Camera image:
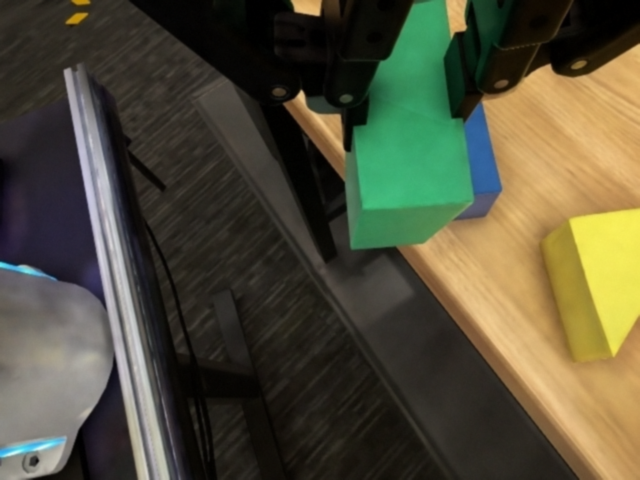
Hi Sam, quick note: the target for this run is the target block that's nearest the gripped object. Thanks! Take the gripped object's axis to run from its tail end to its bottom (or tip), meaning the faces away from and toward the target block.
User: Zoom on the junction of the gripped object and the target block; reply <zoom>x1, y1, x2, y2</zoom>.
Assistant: <zoom>160, 0, 540, 380</zoom>
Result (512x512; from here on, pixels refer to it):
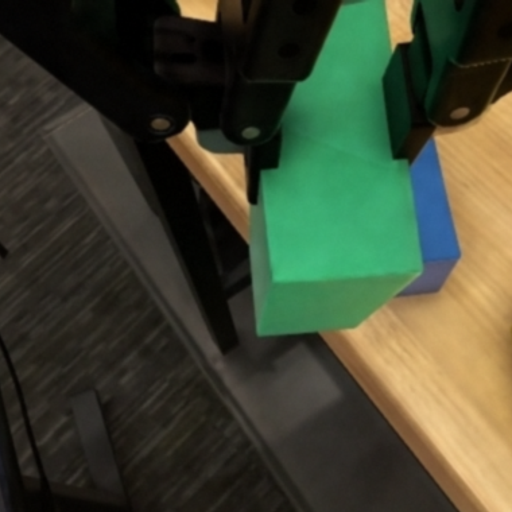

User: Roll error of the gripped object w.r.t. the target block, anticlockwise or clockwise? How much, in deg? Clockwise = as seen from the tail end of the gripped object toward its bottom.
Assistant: 0.0°

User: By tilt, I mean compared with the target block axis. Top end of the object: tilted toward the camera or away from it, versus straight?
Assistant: Toward

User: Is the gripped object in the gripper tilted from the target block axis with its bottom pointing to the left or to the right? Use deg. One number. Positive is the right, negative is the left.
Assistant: -6.7
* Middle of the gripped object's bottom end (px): (287, 145)
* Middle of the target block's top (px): (358, 193)
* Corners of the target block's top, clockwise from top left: (266, 135), (429, 113), (464, 259), (282, 278)
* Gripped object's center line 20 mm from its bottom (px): (292, 117)
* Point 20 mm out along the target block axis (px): (364, 166)
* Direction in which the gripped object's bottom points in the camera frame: [0.03, 0.19, 0.98]
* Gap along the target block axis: 3.67 cm
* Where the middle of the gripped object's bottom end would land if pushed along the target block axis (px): (287, 196)
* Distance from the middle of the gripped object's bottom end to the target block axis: 3.15 cm
